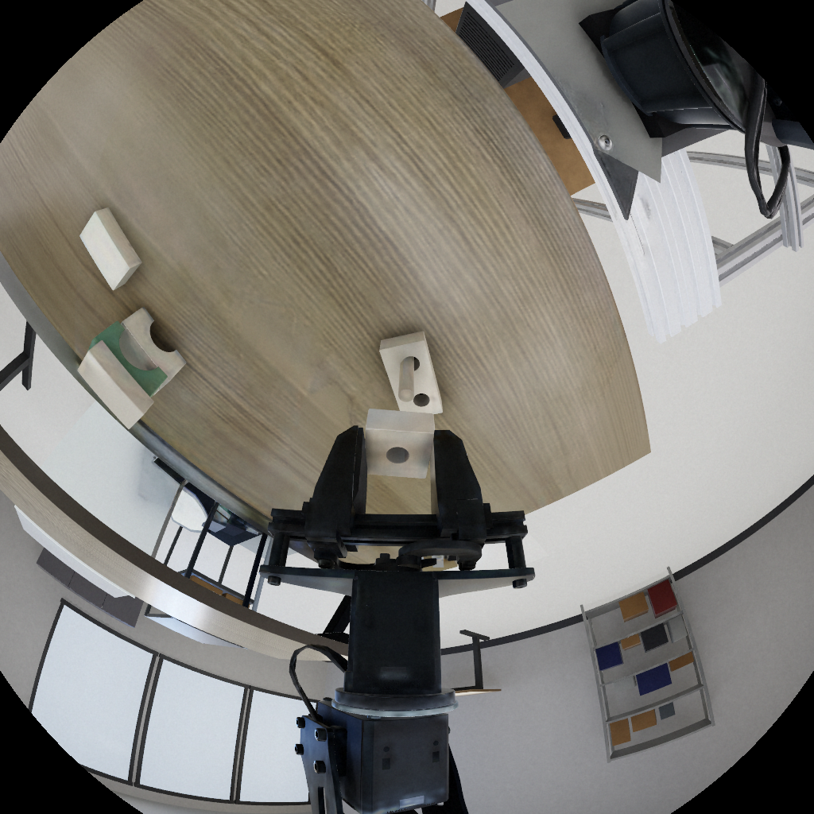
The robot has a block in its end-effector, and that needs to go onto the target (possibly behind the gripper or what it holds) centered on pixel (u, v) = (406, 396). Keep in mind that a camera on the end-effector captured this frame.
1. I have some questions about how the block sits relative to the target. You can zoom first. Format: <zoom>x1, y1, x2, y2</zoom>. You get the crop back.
<zoom>340, 370, 440, 470</zoom>
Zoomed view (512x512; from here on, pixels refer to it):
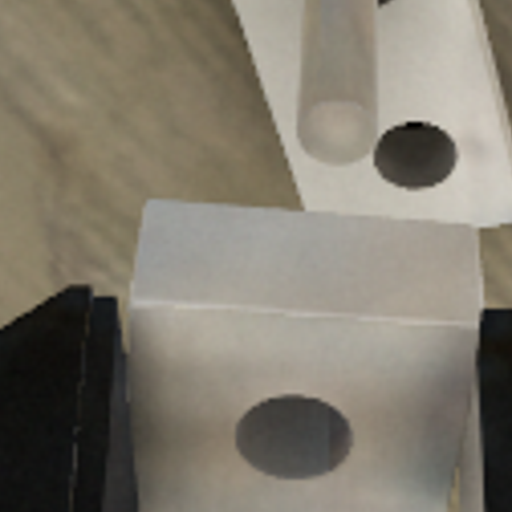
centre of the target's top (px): (336, 134)
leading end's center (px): (298, 330)
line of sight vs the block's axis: 41°
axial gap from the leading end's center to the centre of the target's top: 32.3 mm
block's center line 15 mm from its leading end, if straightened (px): (293, 443)
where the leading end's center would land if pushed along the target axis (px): (308, 132)
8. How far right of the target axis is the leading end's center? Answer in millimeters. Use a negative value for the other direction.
-3.2
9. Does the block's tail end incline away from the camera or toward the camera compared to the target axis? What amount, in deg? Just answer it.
toward, 2°
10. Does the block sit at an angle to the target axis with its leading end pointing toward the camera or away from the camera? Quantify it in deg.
away, 2°
